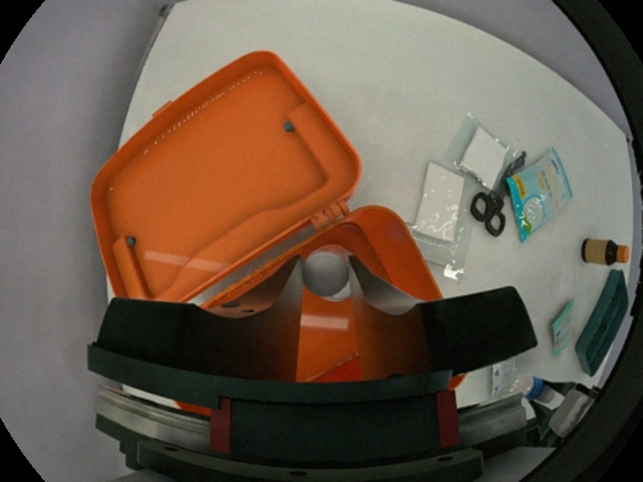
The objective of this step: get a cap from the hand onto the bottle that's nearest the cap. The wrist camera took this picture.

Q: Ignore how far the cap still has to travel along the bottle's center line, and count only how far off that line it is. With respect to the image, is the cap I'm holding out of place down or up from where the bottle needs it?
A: up
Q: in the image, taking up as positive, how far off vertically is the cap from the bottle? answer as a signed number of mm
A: +12 mm
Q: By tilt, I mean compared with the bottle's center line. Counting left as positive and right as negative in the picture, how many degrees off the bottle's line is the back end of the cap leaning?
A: 4°
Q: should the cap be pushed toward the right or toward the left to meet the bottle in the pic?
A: toward the right
